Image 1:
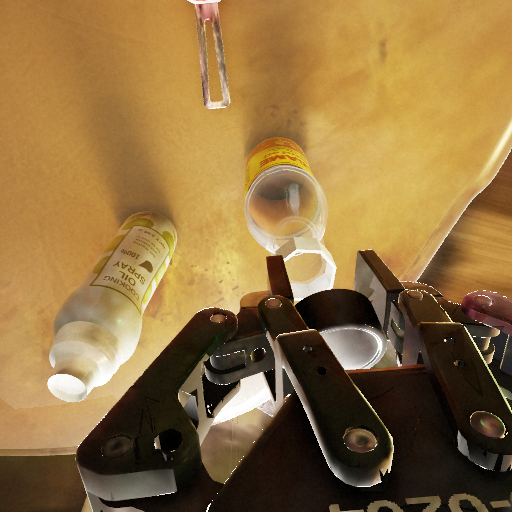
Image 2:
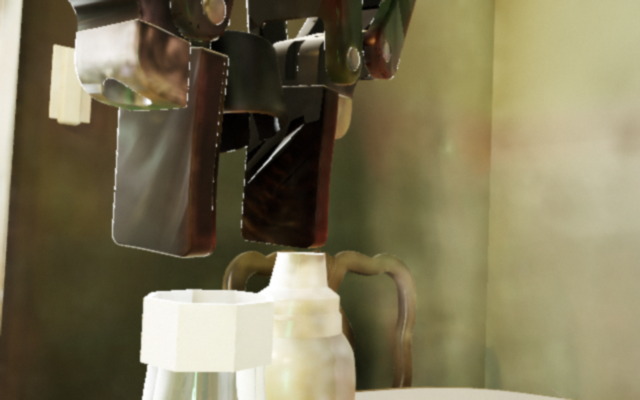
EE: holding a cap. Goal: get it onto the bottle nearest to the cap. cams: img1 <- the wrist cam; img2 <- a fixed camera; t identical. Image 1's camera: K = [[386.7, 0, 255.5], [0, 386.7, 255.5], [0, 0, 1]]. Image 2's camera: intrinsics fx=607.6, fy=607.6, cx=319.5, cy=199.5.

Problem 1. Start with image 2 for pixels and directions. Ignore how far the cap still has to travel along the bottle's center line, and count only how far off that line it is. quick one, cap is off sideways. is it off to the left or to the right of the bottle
to the left

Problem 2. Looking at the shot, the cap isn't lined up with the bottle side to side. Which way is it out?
Left

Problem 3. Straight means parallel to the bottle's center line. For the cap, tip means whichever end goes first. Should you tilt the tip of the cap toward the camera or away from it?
away

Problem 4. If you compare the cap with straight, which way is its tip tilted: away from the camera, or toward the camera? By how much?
Toward the camera, 7 degrees

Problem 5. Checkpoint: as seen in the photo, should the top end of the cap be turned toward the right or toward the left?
right

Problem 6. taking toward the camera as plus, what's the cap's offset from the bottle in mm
+4 mm

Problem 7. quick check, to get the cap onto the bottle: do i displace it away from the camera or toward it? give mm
away from the camera, 4 mm
